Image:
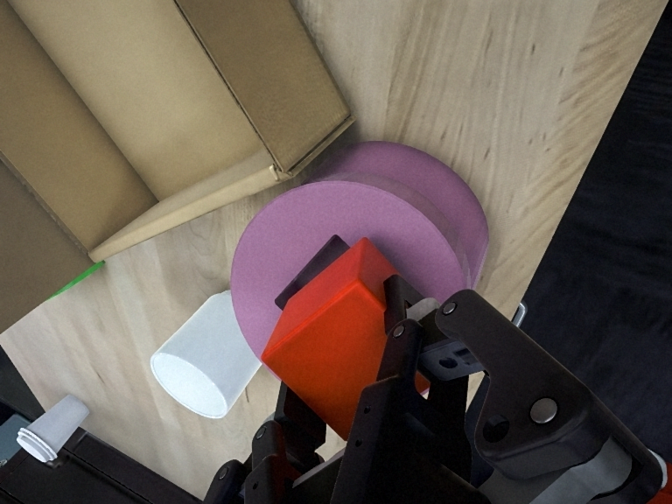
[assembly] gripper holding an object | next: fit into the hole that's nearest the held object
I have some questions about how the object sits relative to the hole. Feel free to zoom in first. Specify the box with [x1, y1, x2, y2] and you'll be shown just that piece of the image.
[130, 134, 500, 504]
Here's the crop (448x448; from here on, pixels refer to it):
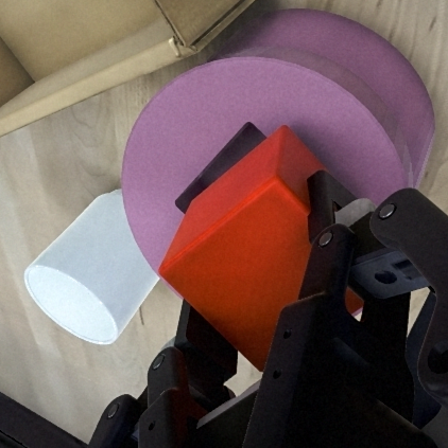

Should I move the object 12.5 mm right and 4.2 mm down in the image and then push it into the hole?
Not yet. That move goes the wrong way. Swing the object's back end 10.7 degrees left, pivoting on its leading end. Turn it 6.9 degrees counterclockwise, as seen from its back end. Shift the object 12.5 mm left and 4.2 mm down in the image. Then slide it straight in.
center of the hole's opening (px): [254, 206]
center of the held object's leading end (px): [279, 208]
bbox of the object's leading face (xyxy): [190, 121, 371, 286]
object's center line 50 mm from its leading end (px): [269, 277]
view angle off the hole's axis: 28.9 degrees
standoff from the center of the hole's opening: 7.6 mm
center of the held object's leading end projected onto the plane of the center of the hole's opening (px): [283, 201]
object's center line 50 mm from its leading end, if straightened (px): [240, 271]
